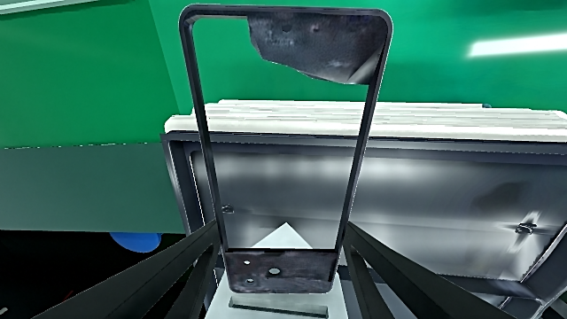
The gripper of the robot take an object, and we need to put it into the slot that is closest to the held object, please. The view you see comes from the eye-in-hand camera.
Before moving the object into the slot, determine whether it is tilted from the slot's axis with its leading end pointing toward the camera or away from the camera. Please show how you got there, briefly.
Leading end at x=280, y=289
50 mm back along its center line: x=281, y=245
If it were straight, that would be at x=280, y=242
The difference has a component of 3.2 px toward the camera
At about 1.26 px/mm, that's 3.2 / 1.26 = 2.5 mm
Its rear end leans asin(2.5 / 50) = 3° that way, so its leading end points away from the camera
=> away
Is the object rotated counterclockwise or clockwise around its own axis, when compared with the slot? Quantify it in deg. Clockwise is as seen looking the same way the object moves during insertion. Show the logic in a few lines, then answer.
Across its leading end, its midline runs from x=235, y=289 to x=325, y=290
Matched to the slot, that would run from x=236, y=284 to x=326, y=295
So it's rolled about 5° counterclockwise
=> counterclockwise, 5 degrees
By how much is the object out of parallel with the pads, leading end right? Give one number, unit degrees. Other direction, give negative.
0
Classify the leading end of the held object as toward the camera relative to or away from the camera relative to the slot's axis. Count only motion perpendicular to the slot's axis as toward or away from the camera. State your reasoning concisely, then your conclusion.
Leading end at x=280, y=289, slot at x=277, y=306
Gap along the axis ≈ 16.8 mm
Pushed straight in, it lands at x=280, y=303
Its miss has a component of 3.4 px away from the camera
Scale that way ≈ 1.46 px/mm
Offset = 3.4 / 1.46 = 2.3 mm
=> away
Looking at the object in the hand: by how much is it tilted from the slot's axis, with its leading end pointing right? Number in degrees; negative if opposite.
-1
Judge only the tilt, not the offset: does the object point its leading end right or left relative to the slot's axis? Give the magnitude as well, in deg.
left, 1 degree
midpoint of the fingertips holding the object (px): x=282, y=226
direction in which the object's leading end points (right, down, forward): [-0.02, 0.91, 0.41]
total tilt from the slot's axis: 3 degrees
